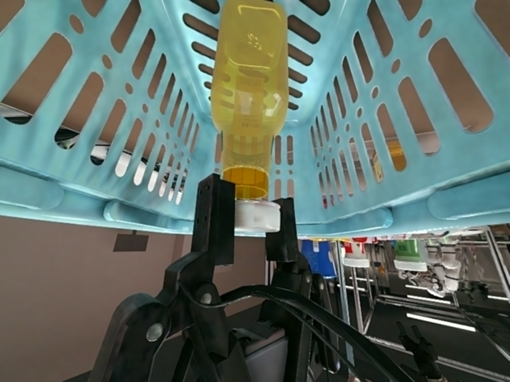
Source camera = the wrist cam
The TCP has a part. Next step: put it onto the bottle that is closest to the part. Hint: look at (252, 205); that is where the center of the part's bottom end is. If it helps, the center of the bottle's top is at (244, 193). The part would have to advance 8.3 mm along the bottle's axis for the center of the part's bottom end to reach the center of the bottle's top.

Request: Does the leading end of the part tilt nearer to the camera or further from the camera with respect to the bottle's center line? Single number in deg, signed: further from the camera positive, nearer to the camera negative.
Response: -1

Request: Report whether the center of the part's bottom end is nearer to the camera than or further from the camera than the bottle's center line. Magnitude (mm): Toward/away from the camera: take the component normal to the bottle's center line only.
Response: Can't tell exactly from this view: probably between 4.0 mm nearer and 7.0 mm further. A closer look or another angle would help.
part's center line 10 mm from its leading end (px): (251, 220)
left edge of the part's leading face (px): (224, 204)
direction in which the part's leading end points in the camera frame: [0.03, -0.96, 0.29]
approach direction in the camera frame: [0.04, -0.95, 0.30]
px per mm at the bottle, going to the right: 1.4
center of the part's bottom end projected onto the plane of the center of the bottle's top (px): (252, 194)
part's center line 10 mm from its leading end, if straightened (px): (251, 220)
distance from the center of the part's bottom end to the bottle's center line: 6.5 mm
